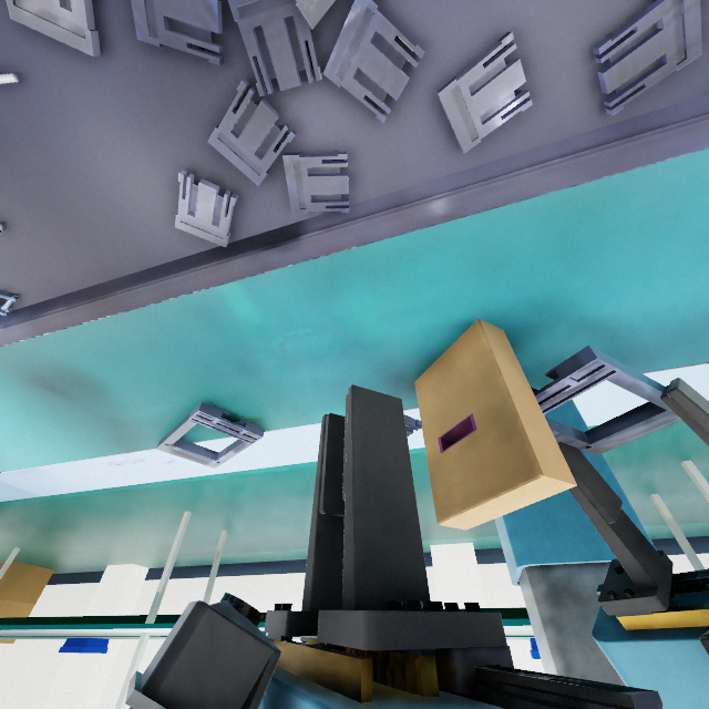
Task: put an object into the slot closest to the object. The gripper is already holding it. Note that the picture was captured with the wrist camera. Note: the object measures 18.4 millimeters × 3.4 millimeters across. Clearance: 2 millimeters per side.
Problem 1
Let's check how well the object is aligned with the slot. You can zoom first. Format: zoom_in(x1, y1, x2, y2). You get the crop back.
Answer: zoom_in(350, 370, 490, 510)
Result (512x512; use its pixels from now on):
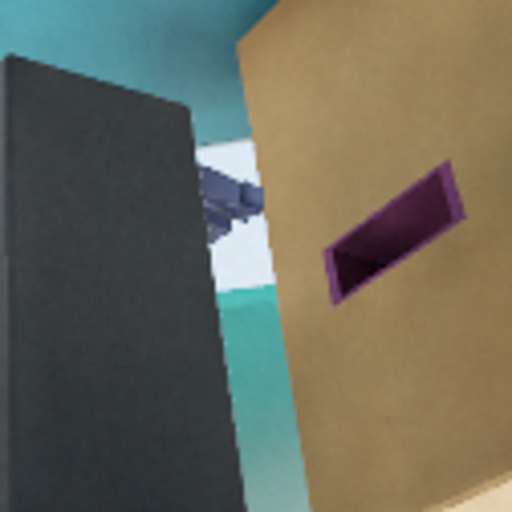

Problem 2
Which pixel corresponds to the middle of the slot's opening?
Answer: [388, 235]

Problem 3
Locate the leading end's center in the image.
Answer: [219, 228]

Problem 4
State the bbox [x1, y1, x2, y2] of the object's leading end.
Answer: [177, 188, 264, 265]

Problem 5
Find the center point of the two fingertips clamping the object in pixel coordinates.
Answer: [37, 145]

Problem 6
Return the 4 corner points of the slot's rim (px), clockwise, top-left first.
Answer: [331, 248], [439, 170], [453, 220], [341, 297]

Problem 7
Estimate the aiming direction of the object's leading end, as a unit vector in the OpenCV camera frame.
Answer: [0.87, 0.42, 0.25]

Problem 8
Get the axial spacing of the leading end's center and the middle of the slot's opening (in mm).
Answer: 27

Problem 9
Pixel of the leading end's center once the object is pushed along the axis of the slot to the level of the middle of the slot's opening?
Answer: [389, 277]

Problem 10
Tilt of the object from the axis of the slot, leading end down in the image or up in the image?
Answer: down

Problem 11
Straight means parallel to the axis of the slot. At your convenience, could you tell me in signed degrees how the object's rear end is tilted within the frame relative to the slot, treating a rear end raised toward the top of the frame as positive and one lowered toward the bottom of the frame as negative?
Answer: +6°

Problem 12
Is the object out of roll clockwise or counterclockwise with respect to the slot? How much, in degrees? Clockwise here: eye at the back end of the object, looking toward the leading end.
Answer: 7° clockwise

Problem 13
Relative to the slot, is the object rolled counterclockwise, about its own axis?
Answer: no

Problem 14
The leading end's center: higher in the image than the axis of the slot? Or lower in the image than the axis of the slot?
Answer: lower

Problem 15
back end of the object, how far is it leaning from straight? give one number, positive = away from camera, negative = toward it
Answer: +3°

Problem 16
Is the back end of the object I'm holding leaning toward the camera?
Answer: No.
